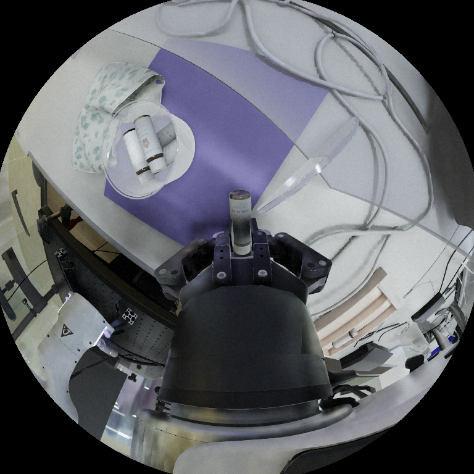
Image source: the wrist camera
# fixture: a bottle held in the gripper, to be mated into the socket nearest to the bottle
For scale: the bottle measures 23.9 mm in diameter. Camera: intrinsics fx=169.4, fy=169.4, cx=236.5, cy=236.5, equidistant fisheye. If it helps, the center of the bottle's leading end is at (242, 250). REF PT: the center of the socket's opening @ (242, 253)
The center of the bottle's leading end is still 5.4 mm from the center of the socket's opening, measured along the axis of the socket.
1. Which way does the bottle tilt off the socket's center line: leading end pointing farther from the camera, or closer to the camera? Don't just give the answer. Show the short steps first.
If it were straight, the bottle would be seen about 59° from end-on
It's seen about 51° from end-on
Its rear end leans 59 - 51 = 8° closer to the camera, so its leading end points farther from the camera
=> farther

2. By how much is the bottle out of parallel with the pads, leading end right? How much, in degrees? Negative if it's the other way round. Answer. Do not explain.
-1

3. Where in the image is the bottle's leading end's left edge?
(234, 250)

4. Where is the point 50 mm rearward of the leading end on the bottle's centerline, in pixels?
(240, 215)

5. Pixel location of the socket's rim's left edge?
(232, 254)

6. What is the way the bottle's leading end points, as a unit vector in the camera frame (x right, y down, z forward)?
[0.05, 0.83, 0.56]

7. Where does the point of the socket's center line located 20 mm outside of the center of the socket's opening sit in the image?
(241, 240)

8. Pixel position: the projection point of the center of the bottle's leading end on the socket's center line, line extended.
(242, 250)

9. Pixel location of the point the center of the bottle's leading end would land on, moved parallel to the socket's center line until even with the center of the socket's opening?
(242, 253)
